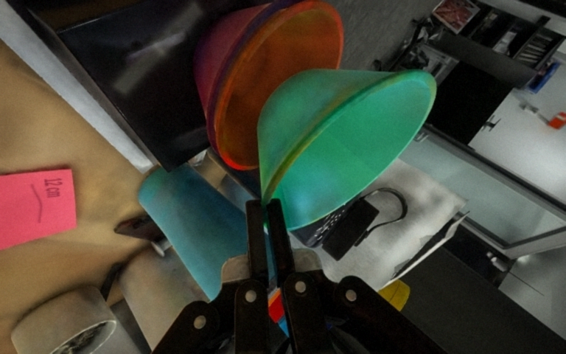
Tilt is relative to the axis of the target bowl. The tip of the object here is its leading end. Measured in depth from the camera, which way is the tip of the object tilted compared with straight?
Away from the camera

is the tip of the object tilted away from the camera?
yes

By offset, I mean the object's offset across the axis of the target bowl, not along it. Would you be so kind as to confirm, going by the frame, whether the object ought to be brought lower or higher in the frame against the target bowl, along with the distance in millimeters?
Higher, 2.4 mm

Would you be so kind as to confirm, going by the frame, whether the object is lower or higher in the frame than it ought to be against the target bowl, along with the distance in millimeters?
Lower, 2.4 mm

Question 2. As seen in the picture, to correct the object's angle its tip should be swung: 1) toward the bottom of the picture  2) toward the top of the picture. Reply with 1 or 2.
1
